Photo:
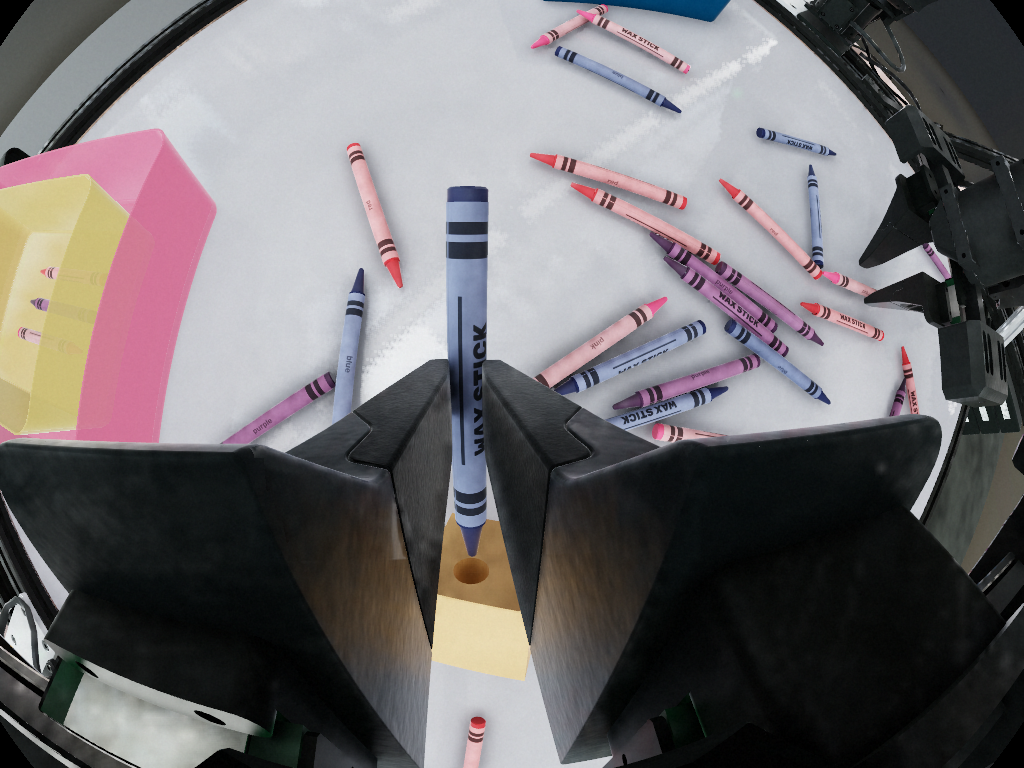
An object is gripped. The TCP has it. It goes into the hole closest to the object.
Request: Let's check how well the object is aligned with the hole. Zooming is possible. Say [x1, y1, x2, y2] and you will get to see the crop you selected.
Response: [400, 460, 540, 600]
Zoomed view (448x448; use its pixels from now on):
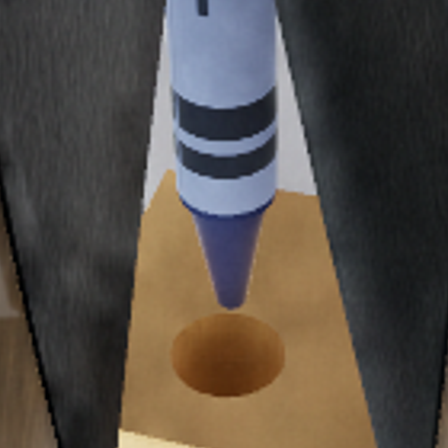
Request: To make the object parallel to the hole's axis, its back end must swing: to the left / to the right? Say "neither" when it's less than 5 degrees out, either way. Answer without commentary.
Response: neither
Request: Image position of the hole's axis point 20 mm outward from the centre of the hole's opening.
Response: [220, 189]
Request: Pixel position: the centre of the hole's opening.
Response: [227, 354]
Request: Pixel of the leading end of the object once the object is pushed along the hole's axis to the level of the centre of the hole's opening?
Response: [233, 334]
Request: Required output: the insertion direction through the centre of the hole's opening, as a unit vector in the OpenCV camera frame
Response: [-0.03, 0.92, 0.40]
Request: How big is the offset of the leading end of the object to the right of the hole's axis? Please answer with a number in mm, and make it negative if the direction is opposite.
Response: 1
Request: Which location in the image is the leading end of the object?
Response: [232, 302]
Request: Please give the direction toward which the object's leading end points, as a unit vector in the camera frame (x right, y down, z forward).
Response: [-0.03, 0.92, 0.39]
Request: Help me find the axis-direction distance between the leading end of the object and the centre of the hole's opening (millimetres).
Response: 4 mm
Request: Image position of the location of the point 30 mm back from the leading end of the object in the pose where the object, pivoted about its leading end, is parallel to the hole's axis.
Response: [222, 26]
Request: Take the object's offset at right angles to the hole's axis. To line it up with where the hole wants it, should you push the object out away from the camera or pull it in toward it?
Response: Pull in
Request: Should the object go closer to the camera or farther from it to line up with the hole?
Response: Closer
